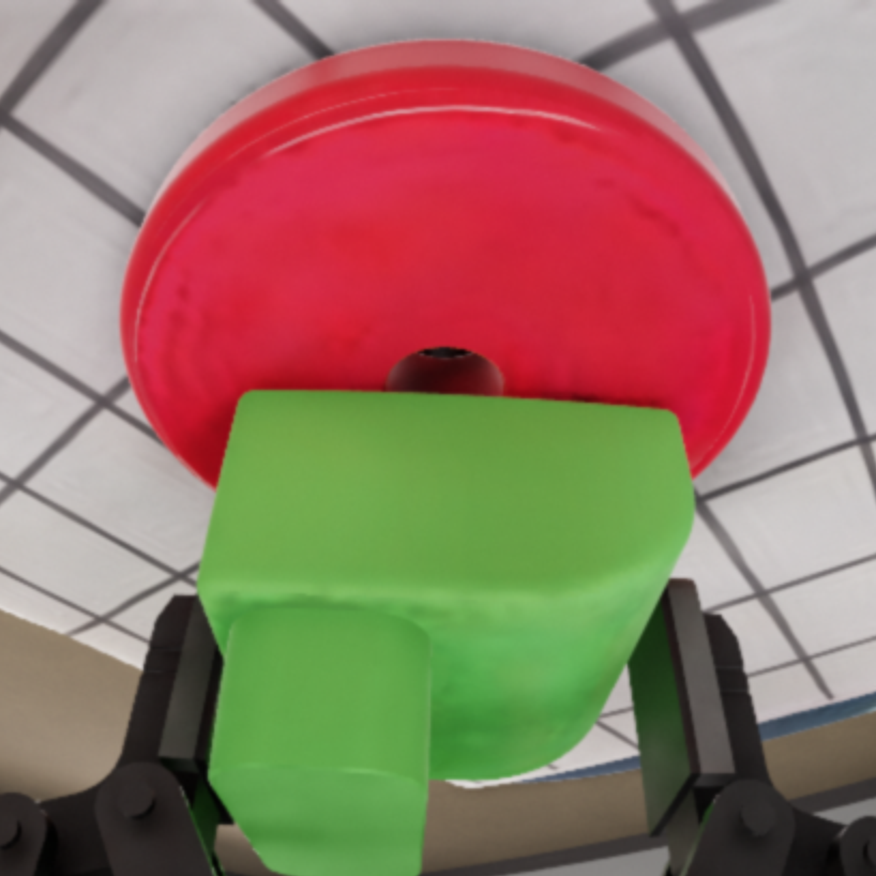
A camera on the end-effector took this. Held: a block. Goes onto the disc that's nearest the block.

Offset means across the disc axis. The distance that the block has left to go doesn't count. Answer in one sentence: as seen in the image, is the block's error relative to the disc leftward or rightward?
Its error is rightward.
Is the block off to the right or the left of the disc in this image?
The right
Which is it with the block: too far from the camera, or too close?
Too far from the camera, 30.2 mm.
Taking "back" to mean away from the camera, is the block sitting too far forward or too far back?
too far back
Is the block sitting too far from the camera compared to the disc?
Yes
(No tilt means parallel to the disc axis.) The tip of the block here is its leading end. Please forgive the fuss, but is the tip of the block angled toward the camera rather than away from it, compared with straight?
No
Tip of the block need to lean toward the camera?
Yes
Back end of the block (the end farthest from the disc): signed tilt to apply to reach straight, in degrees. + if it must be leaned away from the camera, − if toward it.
2°
